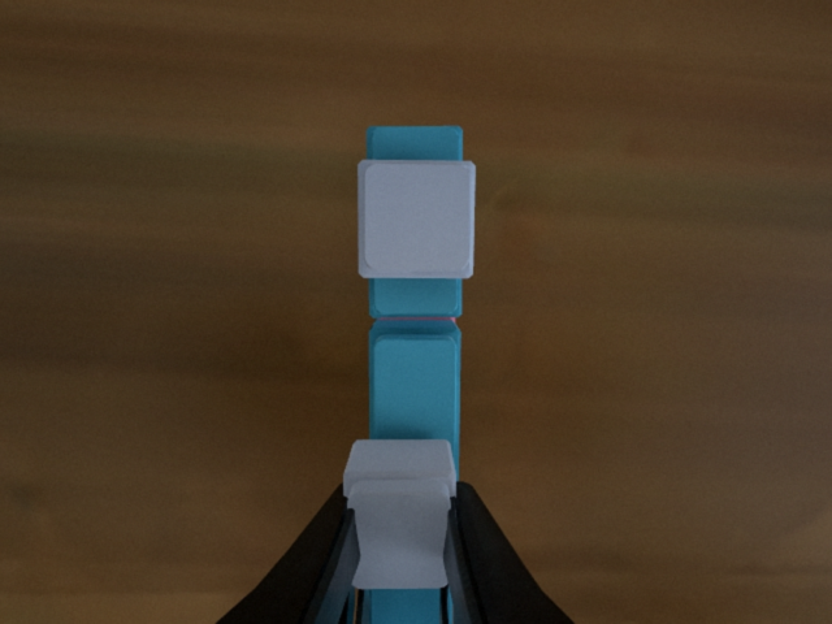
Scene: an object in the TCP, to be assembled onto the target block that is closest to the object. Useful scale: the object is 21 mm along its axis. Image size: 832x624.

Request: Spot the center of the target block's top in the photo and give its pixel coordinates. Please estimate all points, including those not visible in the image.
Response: (414, 426)

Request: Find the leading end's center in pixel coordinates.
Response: (402, 485)

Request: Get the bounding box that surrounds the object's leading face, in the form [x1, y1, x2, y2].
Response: [353, 438, 449, 530]

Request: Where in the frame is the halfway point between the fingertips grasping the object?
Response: (401, 511)

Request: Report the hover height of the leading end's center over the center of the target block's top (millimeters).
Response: 2

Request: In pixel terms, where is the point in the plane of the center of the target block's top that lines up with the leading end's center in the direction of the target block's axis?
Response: (402, 481)

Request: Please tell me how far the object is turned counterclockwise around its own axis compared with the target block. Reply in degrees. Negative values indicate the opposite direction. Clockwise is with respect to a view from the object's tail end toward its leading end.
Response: 1

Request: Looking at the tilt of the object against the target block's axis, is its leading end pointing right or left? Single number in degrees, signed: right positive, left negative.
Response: 1

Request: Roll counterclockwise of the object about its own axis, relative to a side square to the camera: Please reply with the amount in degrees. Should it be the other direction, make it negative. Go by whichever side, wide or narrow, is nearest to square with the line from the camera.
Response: 3

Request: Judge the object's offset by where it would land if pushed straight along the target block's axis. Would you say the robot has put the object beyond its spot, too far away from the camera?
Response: Yes

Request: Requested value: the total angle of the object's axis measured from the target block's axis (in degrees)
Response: 1
